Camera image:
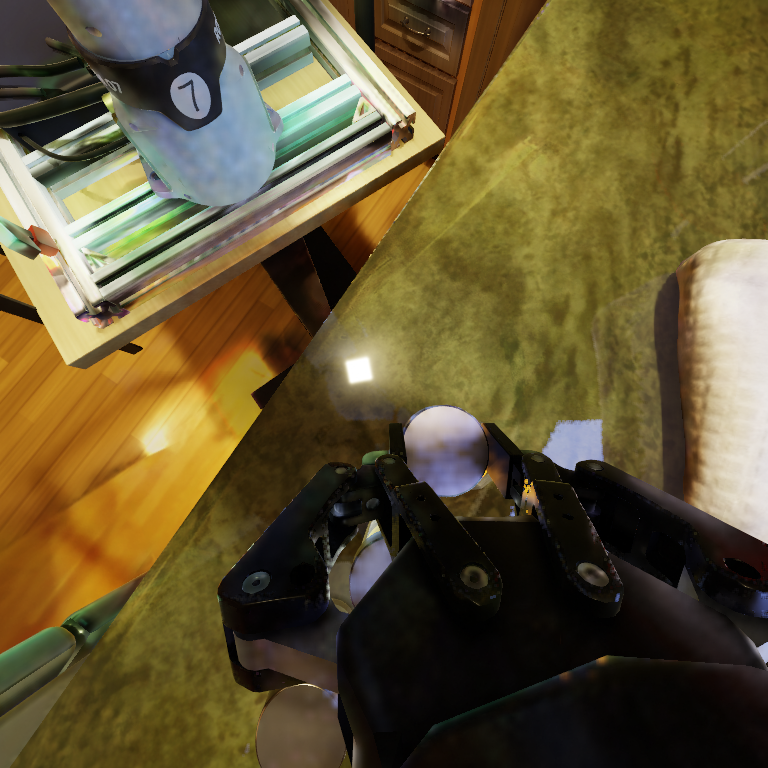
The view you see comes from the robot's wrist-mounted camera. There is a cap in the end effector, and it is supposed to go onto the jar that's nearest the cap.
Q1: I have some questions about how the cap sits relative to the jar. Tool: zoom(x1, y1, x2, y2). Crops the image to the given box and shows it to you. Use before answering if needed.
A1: zoom(280, 350, 510, 580)
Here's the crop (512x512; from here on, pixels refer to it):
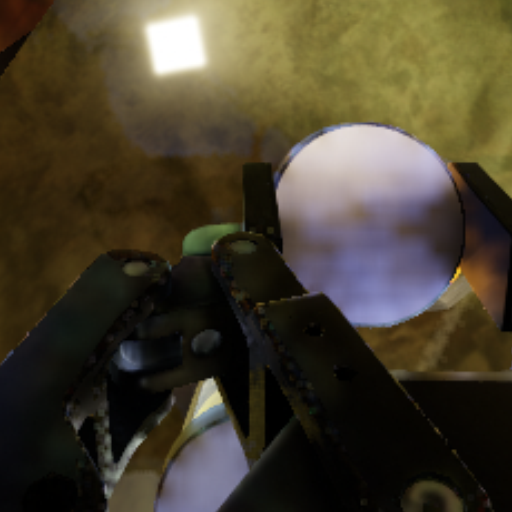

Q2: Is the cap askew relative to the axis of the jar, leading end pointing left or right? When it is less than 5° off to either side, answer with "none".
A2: none

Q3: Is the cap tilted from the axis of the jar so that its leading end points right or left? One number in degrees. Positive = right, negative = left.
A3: 3.1

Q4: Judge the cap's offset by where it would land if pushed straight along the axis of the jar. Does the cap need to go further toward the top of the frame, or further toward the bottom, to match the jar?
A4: Further toward the bottom

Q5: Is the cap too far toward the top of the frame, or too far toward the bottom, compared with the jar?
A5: Too far toward the top
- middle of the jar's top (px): (415, 230)
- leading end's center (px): (357, 218)
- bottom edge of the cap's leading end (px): (360, 317)
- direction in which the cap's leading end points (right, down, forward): [0.05, 0.18, 0.98]
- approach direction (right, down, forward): [0.00, 0.18, 0.98]
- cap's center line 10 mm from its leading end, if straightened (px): (365, 219)
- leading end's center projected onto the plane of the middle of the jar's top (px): (354, 217)
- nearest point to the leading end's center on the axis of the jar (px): (418, 230)
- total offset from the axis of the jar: 15.1 mm
